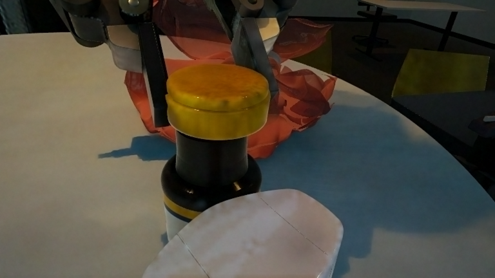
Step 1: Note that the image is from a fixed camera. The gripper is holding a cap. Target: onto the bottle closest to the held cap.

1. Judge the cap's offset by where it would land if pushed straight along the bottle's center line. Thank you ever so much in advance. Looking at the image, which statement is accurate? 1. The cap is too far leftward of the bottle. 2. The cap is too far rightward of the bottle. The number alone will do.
2
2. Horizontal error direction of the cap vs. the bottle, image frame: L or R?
R
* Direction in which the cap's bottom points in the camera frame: [-0.06, 0.85, 0.52]
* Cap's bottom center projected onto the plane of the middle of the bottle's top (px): (217, 129)
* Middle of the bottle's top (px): (212, 123)
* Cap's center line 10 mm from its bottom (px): (218, 91)
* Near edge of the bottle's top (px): (211, 142)
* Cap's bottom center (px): (218, 114)
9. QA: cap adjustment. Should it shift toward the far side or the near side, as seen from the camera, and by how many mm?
Far side, 5.7 mm
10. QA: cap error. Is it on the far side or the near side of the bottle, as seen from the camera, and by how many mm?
Near side, 5.7 mm
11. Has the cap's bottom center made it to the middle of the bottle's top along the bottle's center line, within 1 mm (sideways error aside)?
No
